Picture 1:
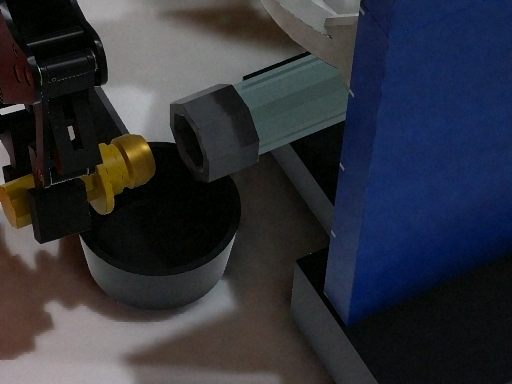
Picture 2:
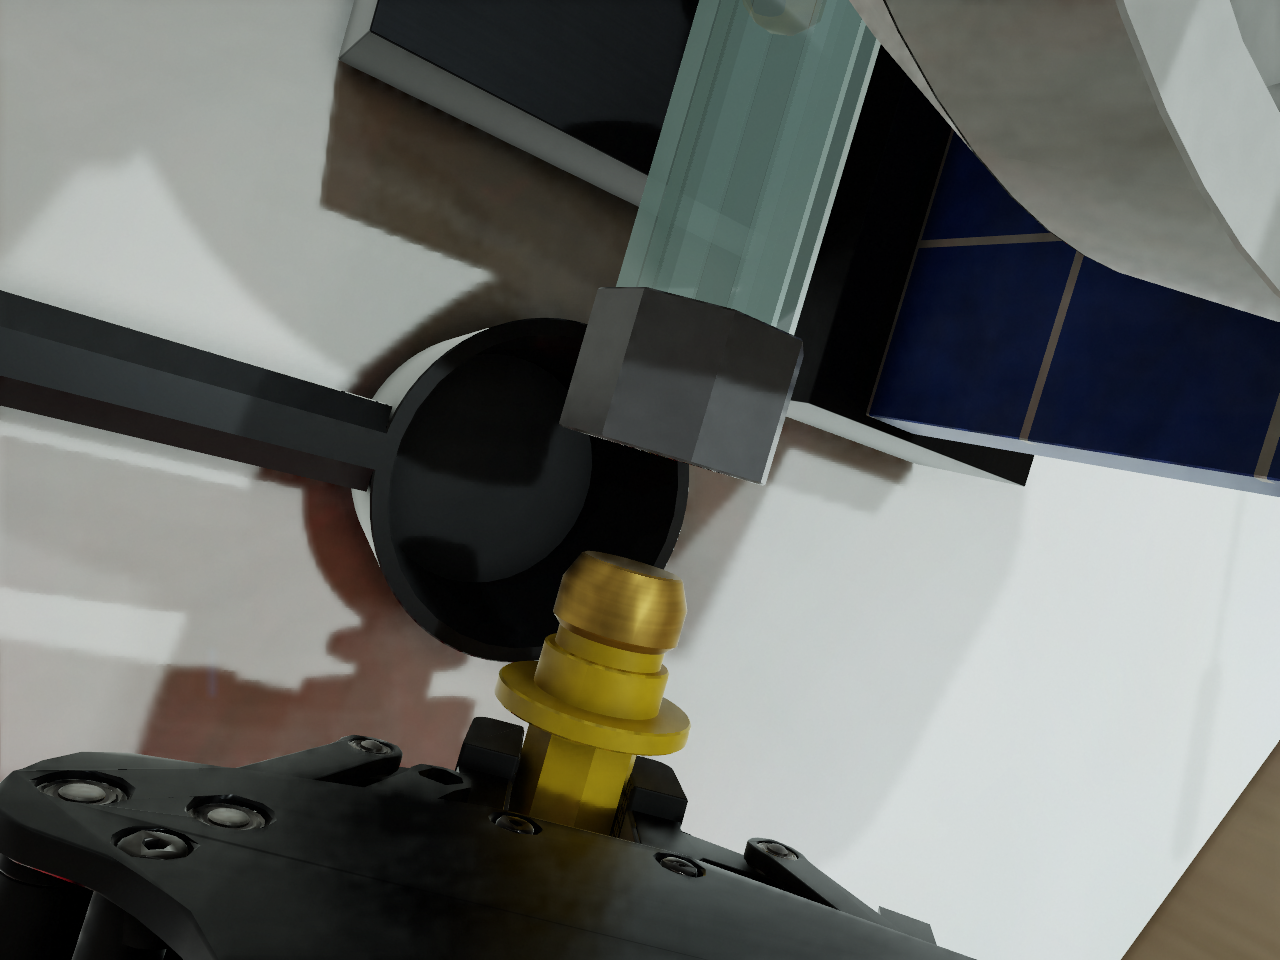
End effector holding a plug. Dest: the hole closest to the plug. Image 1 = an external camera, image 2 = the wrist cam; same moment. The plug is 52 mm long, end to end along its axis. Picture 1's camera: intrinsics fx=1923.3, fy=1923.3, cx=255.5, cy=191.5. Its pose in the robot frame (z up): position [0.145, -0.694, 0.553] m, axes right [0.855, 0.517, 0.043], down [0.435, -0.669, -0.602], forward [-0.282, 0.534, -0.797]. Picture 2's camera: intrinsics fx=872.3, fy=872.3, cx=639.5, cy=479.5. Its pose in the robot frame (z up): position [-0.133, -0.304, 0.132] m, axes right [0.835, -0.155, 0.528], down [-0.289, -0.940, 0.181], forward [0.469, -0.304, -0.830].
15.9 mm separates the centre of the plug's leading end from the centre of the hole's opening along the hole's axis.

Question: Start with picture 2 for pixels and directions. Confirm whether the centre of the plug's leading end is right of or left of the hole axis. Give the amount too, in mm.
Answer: right, 0.2 mm
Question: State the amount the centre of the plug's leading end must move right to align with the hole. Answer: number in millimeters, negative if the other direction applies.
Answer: -0.2
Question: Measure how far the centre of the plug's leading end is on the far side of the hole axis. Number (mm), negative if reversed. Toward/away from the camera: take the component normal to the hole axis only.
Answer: -1.8
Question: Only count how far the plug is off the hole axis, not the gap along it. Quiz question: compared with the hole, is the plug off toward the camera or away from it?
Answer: Toward it
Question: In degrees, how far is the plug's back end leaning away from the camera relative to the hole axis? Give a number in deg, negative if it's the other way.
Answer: -1
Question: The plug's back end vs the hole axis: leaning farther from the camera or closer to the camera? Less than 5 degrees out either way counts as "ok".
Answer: ok
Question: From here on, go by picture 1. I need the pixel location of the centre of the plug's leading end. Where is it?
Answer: (146, 154)
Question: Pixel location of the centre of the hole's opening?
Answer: (188, 143)
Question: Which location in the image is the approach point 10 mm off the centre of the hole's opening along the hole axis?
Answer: (162, 153)
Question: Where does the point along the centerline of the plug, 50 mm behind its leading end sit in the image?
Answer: (12, 205)
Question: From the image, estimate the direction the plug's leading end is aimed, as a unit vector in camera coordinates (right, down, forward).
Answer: [0.87, -0.35, 0.34]
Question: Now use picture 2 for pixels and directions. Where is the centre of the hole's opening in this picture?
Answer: (663, 456)
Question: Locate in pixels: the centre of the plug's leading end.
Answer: (632, 565)
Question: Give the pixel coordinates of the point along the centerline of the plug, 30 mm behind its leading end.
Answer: (575, 769)
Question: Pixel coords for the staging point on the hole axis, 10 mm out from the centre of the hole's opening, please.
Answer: (643, 523)
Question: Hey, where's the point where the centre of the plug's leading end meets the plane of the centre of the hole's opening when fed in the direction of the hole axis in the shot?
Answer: (664, 456)
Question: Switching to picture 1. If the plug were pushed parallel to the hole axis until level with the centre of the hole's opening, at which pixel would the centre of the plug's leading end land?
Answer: (187, 138)
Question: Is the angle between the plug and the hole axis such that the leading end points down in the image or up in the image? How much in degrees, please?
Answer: down, 1 degree
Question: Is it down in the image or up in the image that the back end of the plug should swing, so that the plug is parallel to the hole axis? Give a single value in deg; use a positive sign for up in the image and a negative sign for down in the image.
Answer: -1
